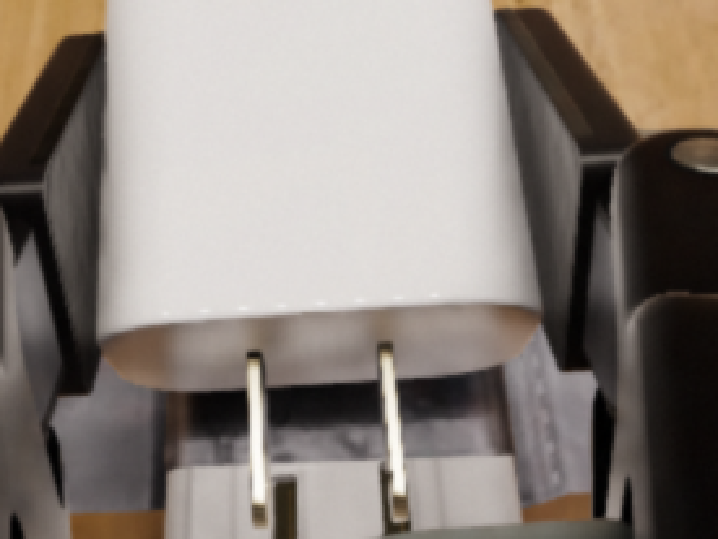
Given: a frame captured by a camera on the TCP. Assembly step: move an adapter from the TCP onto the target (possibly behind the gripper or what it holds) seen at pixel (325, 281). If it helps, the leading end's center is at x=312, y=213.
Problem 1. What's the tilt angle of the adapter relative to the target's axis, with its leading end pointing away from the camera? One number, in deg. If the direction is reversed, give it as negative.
+10.0

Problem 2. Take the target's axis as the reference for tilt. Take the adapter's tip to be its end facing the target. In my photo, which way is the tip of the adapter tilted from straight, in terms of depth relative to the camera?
Away from the camera

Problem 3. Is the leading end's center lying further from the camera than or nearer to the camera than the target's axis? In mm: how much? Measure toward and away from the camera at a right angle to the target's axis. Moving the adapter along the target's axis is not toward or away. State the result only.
3 mm further

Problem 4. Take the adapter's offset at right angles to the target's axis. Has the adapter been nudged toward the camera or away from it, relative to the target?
Away from it

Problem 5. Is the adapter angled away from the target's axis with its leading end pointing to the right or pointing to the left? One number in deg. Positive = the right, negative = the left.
-2.9

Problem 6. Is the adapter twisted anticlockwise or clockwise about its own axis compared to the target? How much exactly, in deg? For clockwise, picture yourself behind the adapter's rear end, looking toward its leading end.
1.4 degrees anticlockwise
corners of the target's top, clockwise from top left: x=186, y=145, x=458, y=120, x=504, y=455, x=166, y=473
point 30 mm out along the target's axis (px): x=294, y=145
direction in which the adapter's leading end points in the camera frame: [0.05, 0.42, 0.91]
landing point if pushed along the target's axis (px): x=322, y=260
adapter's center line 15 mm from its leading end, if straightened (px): x=295, y=140
